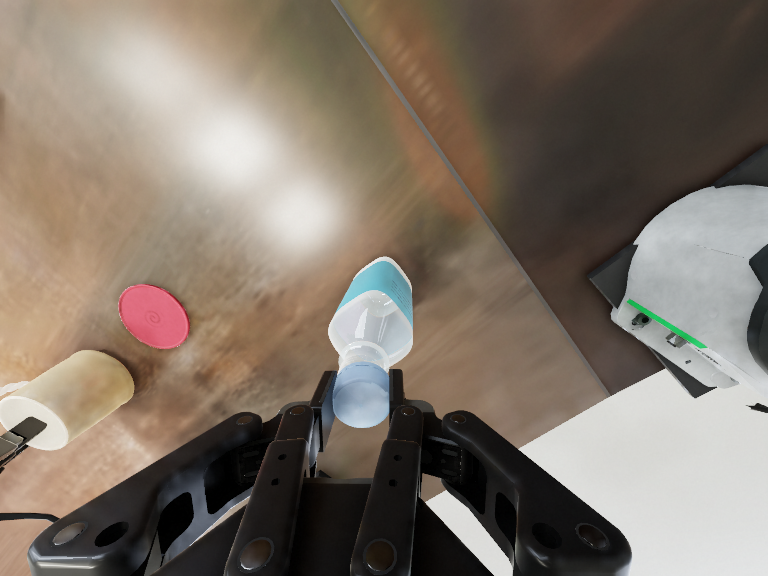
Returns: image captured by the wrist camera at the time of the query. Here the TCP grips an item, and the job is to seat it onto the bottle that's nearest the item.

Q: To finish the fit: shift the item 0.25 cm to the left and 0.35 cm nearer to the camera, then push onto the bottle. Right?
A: No. That move goes the wrong way. Swing the item's tail end 4 degrees to the left and 5 degrees further from the camera, pivoting on its leading end. Move the item 0.25 cm to the left and 0.35 cm further from the camera. Then push it straight on.
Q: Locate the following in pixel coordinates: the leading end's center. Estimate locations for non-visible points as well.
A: [363, 385]
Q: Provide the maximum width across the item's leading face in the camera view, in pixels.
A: 56 px
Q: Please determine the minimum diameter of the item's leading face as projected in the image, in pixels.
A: 48 px
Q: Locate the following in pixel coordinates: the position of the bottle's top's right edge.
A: [382, 385]
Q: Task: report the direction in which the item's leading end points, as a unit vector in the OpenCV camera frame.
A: [0.00, -0.31, 0.95]
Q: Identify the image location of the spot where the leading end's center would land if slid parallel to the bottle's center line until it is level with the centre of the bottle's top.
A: [365, 376]
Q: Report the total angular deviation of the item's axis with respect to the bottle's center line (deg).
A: 6 degrees
